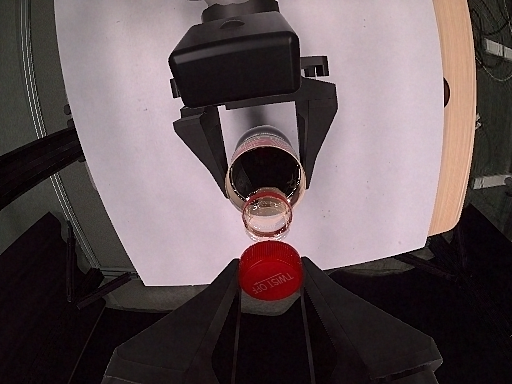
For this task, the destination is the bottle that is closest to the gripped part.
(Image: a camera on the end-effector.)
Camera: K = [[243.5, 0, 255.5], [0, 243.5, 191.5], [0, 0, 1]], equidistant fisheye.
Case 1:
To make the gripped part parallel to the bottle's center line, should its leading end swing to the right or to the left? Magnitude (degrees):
Left, 1°
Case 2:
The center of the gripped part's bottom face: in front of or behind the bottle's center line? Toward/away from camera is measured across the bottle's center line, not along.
Behind
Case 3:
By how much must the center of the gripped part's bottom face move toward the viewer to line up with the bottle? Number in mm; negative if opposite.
4.4
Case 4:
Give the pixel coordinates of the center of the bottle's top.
(267, 228)
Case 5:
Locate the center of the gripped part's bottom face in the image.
(270, 263)
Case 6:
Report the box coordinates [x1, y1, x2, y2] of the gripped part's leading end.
[239, 239, 300, 284]
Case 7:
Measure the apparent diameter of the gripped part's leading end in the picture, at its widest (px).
61 px
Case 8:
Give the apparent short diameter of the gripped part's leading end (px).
45 px
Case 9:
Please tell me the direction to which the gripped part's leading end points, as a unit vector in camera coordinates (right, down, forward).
[0.02, -0.43, 0.90]
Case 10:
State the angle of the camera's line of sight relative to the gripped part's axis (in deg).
42°
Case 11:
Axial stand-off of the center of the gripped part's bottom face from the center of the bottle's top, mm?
24.7 mm
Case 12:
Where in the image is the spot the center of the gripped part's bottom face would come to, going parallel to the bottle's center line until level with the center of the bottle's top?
(268, 234)
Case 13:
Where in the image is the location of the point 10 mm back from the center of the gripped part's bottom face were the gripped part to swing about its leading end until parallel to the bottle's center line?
(270, 278)
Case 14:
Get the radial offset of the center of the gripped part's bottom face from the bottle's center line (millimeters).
4.4 mm
